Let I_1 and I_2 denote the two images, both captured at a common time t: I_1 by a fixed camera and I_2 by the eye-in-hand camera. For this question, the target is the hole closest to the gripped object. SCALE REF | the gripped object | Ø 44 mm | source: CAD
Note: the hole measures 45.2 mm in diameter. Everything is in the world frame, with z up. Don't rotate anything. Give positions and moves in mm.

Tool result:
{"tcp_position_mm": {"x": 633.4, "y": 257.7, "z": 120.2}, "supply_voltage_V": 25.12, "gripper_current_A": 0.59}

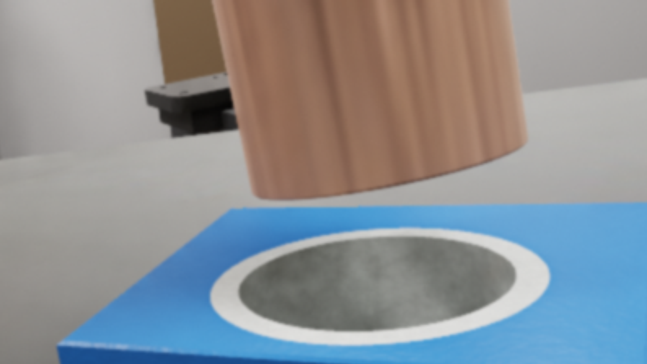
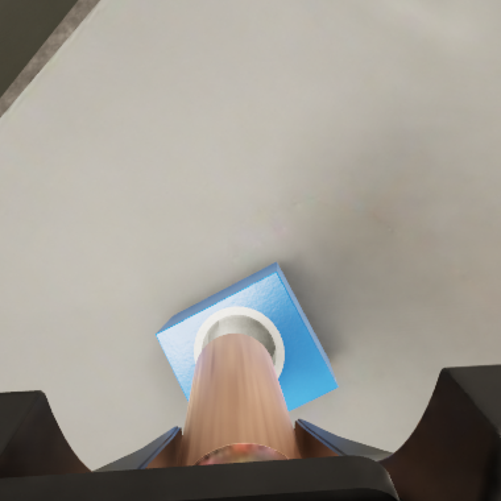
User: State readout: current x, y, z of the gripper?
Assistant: {"x": 633.4, "y": 257.7, "z": 120.2}

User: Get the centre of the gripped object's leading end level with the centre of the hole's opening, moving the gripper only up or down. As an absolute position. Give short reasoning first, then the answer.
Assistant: Now at {"x": 633.4, "y": 257.7, "z": 120.2}
Move by {"x": 0.0, "y": 0.0, "z": -18.3}
x: 633.4 + 0.0 = 633.4
y: 257.7 + 0.0 = 257.7
z: 120.2 - 18.3 = 101.9
Answer: {"x": 633.4, "y": 257.7, "z": 101.9}

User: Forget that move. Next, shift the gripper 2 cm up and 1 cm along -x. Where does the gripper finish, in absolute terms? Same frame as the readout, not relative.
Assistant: {"x": 623.4, "y": 257.7, "z": 140.2}
